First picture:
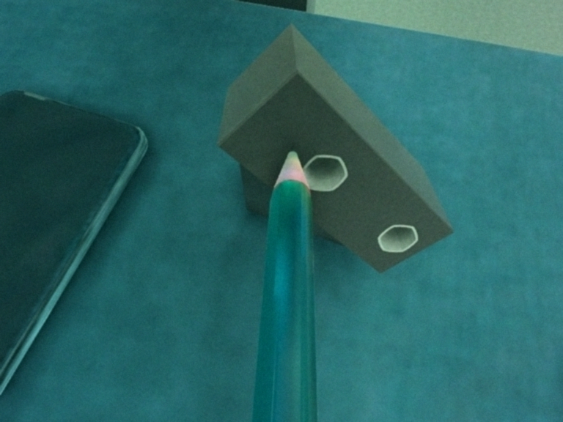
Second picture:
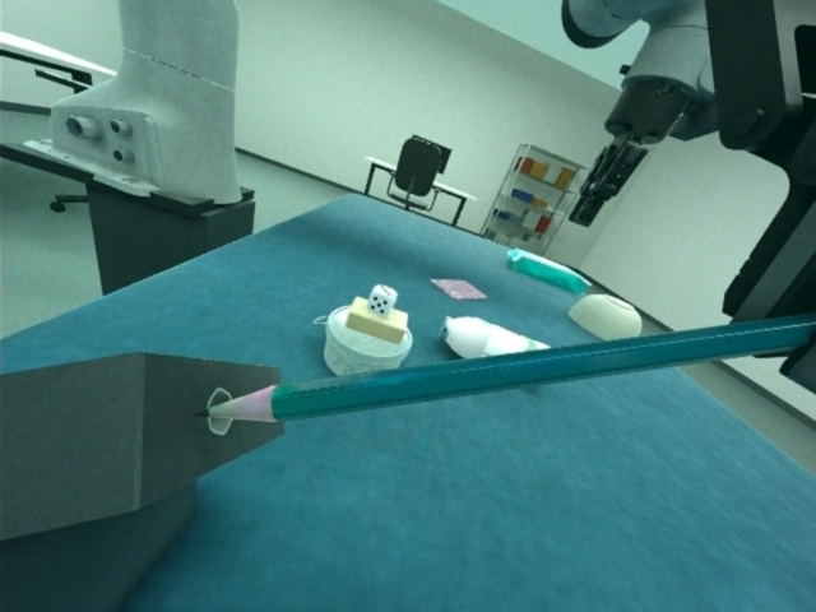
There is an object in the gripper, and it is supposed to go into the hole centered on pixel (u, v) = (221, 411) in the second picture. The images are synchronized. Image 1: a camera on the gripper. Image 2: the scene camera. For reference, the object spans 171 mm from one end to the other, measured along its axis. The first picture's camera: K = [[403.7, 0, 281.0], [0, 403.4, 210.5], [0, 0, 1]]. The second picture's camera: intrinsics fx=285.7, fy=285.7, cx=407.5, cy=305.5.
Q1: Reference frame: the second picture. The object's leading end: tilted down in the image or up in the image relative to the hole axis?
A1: Up
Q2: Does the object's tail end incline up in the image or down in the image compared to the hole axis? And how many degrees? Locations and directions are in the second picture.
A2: Down, 3°
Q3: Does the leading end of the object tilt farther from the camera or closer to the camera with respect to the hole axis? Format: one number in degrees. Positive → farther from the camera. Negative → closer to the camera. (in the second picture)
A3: 1
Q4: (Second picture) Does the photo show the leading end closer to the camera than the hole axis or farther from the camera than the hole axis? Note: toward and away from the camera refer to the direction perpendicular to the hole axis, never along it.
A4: Closer
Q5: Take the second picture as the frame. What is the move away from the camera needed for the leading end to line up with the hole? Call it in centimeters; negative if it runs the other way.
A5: 1.1
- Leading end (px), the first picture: x=292, y=146
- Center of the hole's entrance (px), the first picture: x=324, y=173
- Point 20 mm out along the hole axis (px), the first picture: x=334, y=236
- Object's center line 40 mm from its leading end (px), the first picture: x=287, y=310
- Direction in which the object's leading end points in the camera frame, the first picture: [0.04, -0.68, 0.74]
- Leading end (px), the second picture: x=195, y=414
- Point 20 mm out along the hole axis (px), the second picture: x=310, y=393
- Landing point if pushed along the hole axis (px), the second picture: x=189, y=415
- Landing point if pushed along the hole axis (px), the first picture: x=292, y=143
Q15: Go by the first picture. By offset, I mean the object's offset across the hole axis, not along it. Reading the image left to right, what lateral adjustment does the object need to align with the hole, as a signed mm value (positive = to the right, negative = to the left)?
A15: +6 mm
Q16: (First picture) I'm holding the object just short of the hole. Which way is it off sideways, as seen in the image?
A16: Left.
